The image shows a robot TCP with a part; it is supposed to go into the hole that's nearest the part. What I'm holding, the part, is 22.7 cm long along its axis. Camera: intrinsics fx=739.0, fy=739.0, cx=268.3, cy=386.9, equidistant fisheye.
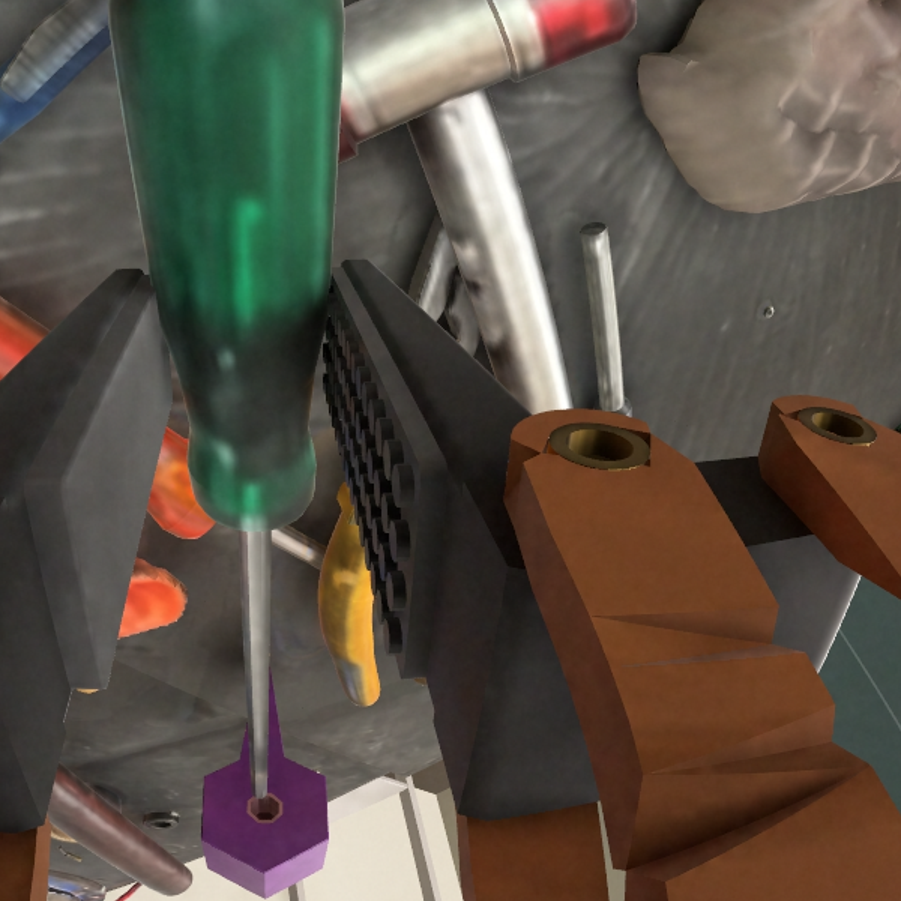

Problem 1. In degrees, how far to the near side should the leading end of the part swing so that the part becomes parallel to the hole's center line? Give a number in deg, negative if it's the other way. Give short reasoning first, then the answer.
If it were straight, the part would be seen about 23° from end-on
It's seen about 22° from end-on
Its tail end leans 23 - 22 = 1° to the near side, so its leading end points to the far side
Final answer: +1
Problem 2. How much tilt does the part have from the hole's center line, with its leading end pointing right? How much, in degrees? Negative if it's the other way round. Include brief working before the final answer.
Leading end at (259, 792)
50 mm back along its center line: (254, 722)
If it were straight, that would be at (258, 718)
The difference has a component of 4.0 px left
At about 3.85 px/mm, that's 4.0 / 3.85 = 1.0 mm
Its tail end leans asin(1.0 / 50) = 1° that way, so its leading end points right
Final answer: +1
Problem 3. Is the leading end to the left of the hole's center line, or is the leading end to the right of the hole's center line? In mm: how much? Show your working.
Leading end at (259, 792), hole at (264, 807)
Gap along the axis ≈ 9.5 mm
Pushed straight in, it lands at (259, 803)
Its miss has a component of 4.9 px left
Scale that way ≈ 3.09 px/mm
Offset = 4.9 / 3.09 = 1.6 mm
Final answer: 1.6 mm left
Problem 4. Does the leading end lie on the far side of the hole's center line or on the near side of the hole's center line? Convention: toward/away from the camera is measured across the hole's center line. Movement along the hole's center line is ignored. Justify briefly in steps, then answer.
Leading end at (259, 792), hole at (264, 807)
Gap along the axis ≈ 9.5 mm
Pushed straight in, it lands at (259, 803)
Its miss has a component of 4.2 px to the far side
Scale that way ≈ 2.71 px/mm
Offset = 4.2 / 2.71 = 1.5 mm
Final answer: Far side
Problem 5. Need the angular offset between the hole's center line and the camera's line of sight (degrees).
22
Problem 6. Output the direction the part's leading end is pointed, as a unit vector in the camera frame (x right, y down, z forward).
[0.02, 0.80, 0.59]
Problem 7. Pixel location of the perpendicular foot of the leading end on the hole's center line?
(264, 796)
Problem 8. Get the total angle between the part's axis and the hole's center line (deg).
2
